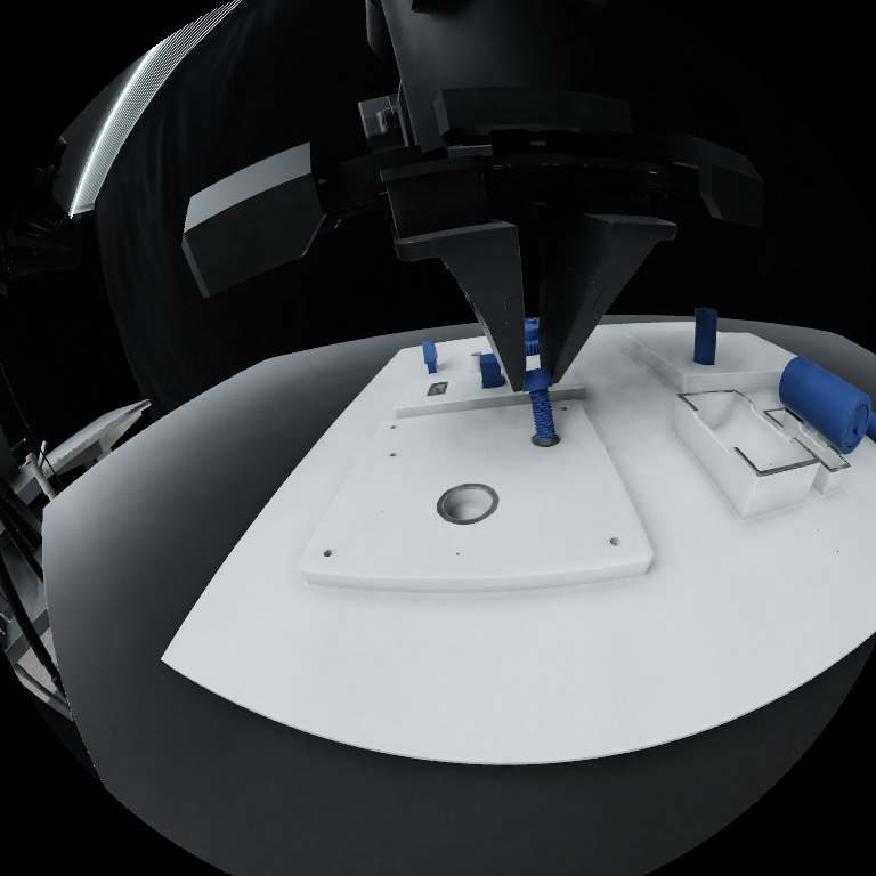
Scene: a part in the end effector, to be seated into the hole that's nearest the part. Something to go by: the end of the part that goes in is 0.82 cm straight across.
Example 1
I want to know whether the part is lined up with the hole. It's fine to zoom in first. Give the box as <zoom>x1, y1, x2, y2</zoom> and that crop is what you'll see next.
<zoom>480, 360, 600, 480</zoom>
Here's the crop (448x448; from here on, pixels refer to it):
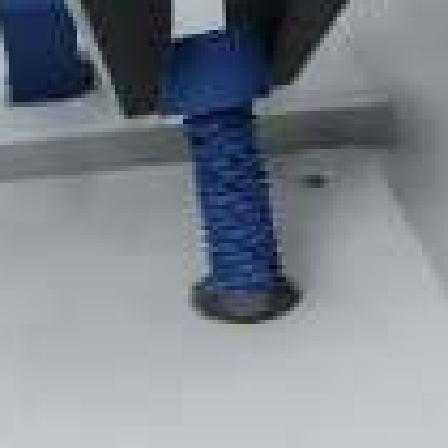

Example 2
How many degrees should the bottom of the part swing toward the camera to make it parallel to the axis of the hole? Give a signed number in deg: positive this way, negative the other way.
-17

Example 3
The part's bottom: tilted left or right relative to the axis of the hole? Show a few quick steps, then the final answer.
Bottom at (247, 286)
20 mm back along its center line: (214, 109)
If it were straight, that would be at (239, 119)
The difference has a component of 23.9 px left
At about 9.29 px/mm, that's 23.9 / 9.29 = 2.6 mm
Its top leans asin(2.6 / 20) = 7° that way, so its bottom points right
Answer: Right

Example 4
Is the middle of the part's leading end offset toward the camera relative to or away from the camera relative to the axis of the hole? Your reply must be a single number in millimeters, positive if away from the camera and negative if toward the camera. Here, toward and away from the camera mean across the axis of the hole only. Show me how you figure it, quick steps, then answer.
Bottom at (247, 286), hole at (244, 295)
Gap along the axis ≈ 3.8 mm
Pushed straight in, it lands at (248, 316)
Its miss has a component of 20.5 px toward the camera
Scale that way ≈ 4.51 px/mm
Offset = 20.5 / 4.51 = 4.5 mm
Answer: -4.5

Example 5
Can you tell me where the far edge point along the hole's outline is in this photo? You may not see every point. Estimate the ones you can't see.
(243, 276)

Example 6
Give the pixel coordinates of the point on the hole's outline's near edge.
(244, 315)

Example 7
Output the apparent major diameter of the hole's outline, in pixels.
74 px

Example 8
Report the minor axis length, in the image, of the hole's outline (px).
39 px

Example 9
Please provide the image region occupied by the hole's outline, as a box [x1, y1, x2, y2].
[206, 276, 281, 315]

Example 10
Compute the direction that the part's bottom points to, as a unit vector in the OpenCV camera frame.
[0.23, 0.96, 0.16]

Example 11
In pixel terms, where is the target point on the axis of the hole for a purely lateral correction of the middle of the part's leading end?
(242, 266)

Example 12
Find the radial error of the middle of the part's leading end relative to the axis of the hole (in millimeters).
4.6 mm
